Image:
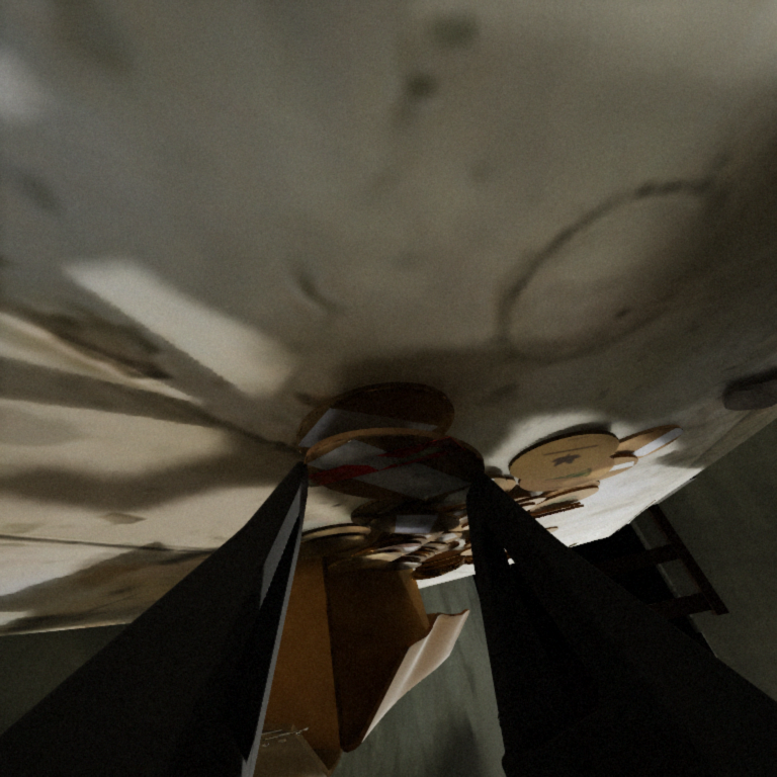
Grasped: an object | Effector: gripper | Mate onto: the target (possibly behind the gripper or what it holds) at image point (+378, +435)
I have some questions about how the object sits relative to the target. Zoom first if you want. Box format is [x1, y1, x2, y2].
[210, 300, 530, 620]
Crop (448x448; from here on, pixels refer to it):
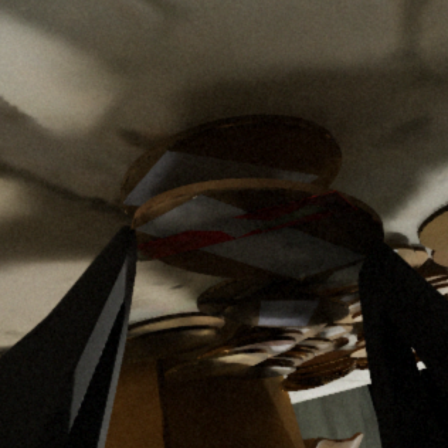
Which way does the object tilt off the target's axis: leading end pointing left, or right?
right
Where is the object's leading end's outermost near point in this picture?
(245, 178)
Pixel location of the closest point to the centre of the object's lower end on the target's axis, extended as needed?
(247, 244)
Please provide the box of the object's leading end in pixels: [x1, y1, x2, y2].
[133, 178, 383, 272]
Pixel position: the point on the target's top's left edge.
(125, 214)
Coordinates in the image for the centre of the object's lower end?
(256, 235)
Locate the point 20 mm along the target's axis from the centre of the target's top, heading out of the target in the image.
(252, 266)
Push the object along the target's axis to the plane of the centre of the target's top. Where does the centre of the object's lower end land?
(243, 179)
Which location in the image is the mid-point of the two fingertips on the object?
(253, 252)
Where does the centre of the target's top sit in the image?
(235, 189)
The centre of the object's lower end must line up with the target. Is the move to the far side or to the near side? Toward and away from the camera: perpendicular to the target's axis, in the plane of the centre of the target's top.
far side
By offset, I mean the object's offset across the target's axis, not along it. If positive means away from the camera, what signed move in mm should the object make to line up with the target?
+3.9 mm
